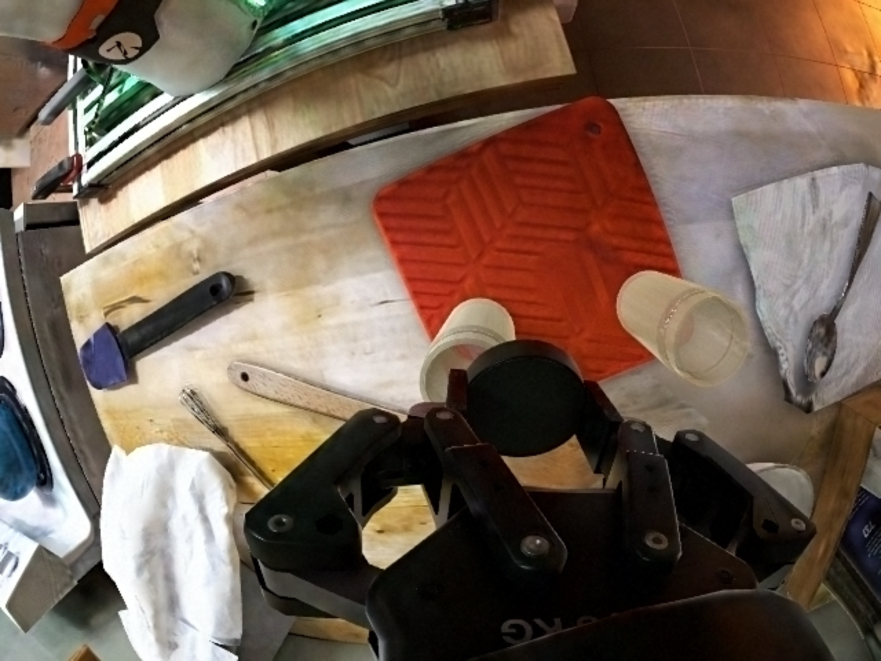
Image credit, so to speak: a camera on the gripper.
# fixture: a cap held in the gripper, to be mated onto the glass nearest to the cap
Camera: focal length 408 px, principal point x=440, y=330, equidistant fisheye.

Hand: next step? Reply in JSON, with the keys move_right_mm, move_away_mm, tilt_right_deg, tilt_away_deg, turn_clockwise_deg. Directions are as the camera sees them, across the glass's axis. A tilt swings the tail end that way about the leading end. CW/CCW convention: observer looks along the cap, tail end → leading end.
{"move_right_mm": -24.0, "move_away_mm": 5.6, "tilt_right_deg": -4, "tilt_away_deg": -14, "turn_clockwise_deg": 0}

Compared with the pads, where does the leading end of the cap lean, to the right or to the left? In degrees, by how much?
Right, 1°
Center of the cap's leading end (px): x=522, y=393
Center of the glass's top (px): x=467, y=385
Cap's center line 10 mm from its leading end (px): x=524, y=408
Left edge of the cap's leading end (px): x=460, y=390
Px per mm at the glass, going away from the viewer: 2.0
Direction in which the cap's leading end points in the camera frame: [0.09, -0.46, 0.88]
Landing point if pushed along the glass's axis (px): x=520, y=377
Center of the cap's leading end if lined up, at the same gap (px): x=463, y=400
